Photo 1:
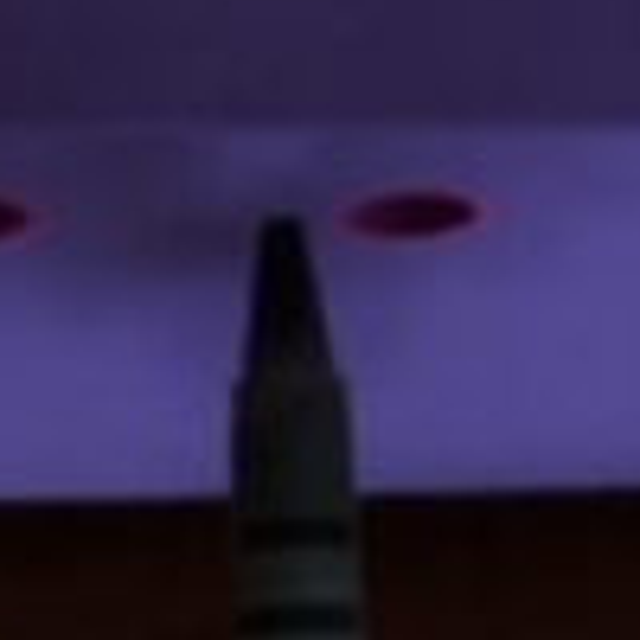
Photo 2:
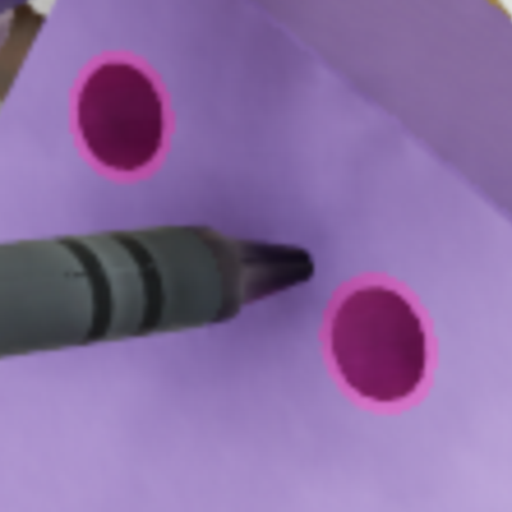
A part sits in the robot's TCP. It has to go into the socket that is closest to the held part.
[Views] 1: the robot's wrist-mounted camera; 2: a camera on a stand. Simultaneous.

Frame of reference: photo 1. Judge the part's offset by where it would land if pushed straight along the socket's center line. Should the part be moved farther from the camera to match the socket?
Yes

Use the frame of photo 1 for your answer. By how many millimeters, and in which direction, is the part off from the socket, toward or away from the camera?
2.6 mm toward the camera

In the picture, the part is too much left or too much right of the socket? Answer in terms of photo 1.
Too much left
